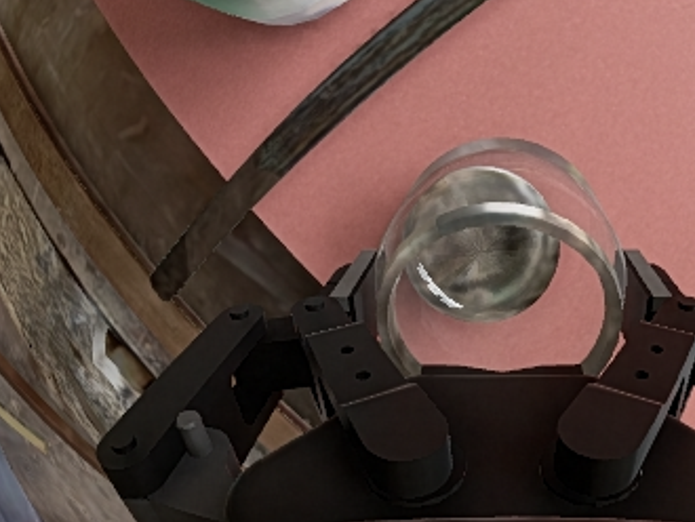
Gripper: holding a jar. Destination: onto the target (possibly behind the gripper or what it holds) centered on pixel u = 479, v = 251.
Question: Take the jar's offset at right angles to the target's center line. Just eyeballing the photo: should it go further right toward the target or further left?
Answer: It should go further left.
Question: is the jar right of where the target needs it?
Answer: yes
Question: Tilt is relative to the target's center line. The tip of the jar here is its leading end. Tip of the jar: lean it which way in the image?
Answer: Left
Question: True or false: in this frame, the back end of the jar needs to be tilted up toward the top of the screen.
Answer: True
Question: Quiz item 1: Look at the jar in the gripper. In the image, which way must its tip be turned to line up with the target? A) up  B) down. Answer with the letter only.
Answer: B
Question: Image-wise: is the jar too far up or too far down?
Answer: Too far up
